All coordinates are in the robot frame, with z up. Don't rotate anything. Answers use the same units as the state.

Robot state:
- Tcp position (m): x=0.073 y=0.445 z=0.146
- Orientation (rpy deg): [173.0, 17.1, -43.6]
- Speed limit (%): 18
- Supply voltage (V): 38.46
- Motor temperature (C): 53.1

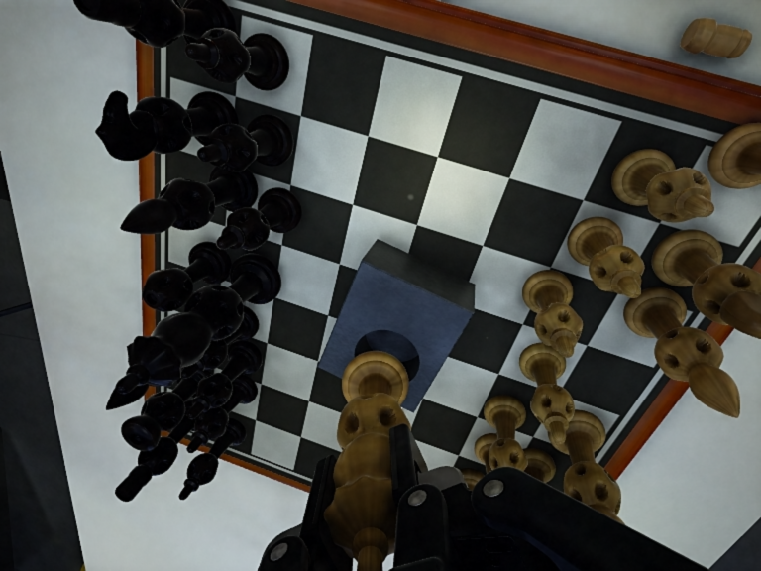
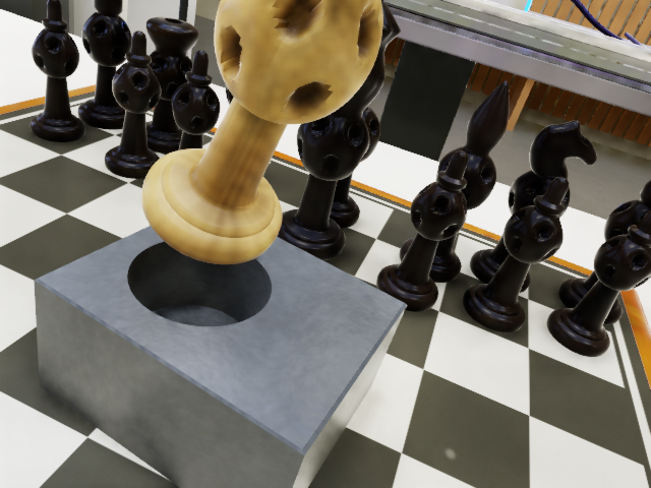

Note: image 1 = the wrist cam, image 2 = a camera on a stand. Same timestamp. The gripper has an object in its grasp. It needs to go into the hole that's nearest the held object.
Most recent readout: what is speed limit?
18%
